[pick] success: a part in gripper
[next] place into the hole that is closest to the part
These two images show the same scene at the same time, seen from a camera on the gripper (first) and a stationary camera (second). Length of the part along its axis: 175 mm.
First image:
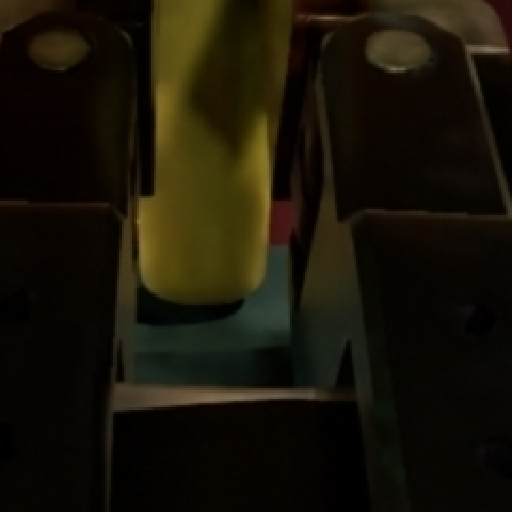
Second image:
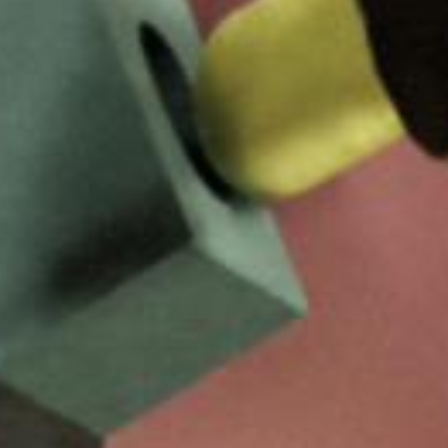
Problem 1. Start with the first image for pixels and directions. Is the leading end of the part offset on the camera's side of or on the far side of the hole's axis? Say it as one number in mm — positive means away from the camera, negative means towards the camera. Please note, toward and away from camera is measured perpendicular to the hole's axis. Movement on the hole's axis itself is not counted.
-0.4
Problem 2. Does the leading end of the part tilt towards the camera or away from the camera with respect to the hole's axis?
away
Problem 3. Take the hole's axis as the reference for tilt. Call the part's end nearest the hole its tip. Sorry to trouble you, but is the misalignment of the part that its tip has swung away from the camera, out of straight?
Yes
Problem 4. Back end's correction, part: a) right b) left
b
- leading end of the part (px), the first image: (201, 298)
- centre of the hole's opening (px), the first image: (180, 302)
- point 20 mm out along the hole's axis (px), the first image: (167, 220)
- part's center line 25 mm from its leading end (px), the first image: (204, 199)
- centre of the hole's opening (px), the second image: (184, 111)
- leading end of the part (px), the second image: (202, 138)
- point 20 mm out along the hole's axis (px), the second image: (354, 3)
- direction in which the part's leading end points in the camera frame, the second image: [-0.78, 0.44, 0.46]
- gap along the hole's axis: 0.7 mm
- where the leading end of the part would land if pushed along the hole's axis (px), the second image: (197, 141)
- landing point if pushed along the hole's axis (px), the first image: (202, 300)
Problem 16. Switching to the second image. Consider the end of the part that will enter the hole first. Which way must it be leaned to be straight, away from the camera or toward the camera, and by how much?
Toward the camera, 6°
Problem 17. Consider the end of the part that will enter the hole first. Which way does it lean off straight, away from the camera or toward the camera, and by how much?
Away from the camera, 6°
